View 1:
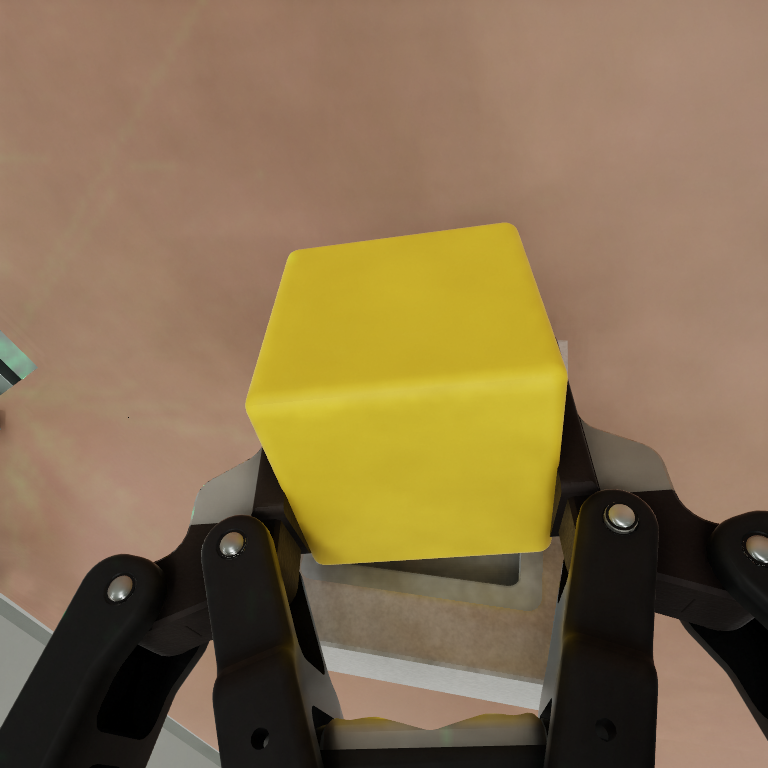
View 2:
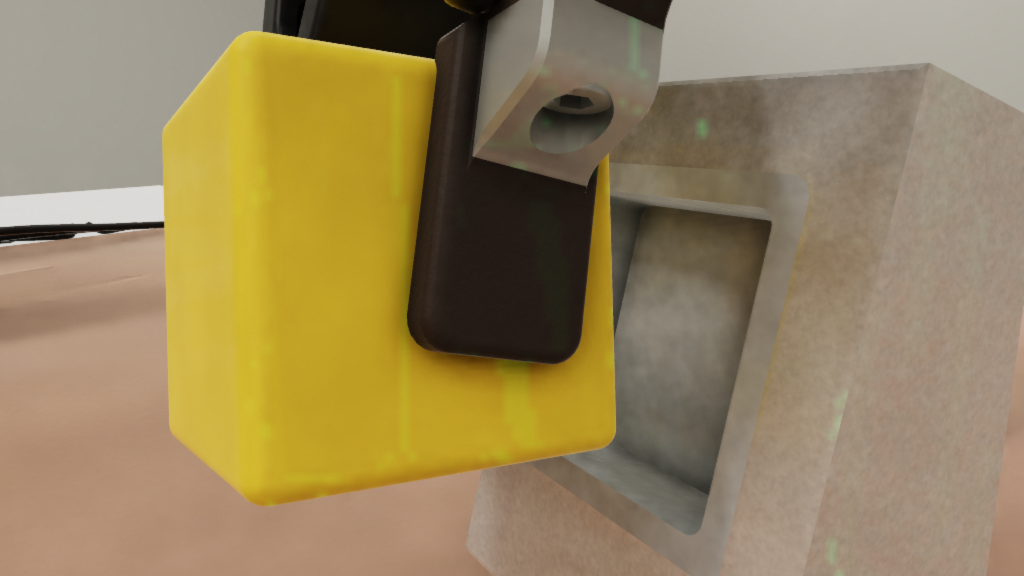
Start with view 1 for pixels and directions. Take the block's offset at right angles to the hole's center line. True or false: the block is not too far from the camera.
True
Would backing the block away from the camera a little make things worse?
No
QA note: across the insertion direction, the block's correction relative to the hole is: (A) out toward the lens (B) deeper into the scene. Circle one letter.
B
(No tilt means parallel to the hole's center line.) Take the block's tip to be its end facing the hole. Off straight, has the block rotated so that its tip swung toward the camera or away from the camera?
Toward the camera
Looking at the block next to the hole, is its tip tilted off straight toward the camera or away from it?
Its tip is tilted off toward the camera.
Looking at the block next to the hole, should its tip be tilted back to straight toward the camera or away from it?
Its tip should be tilted back away from the camera.
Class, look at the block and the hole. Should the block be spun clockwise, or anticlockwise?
clockwise
